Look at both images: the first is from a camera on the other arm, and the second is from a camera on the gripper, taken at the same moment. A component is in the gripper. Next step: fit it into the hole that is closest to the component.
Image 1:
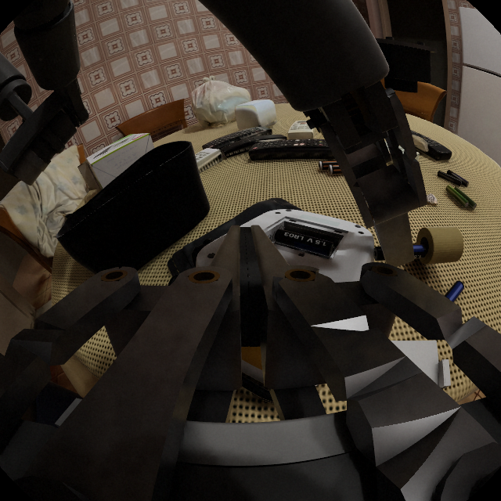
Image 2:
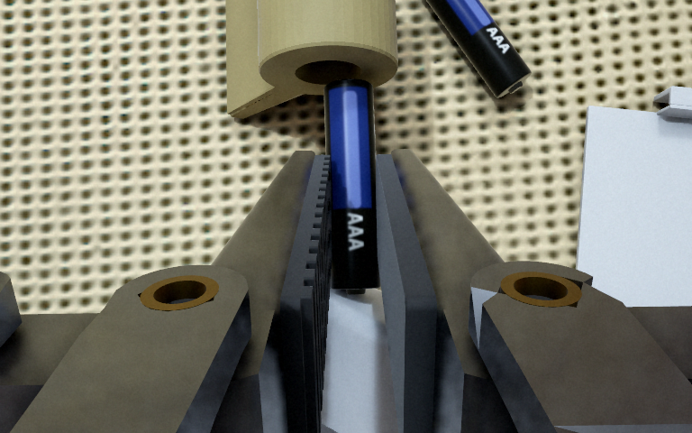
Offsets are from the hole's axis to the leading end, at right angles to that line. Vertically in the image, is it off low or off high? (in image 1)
Low

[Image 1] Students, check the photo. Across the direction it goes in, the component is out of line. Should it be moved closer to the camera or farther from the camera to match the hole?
Farther

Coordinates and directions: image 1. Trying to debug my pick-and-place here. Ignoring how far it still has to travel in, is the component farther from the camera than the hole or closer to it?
Closer

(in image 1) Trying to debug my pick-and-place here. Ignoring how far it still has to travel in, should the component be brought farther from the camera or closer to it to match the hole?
Farther
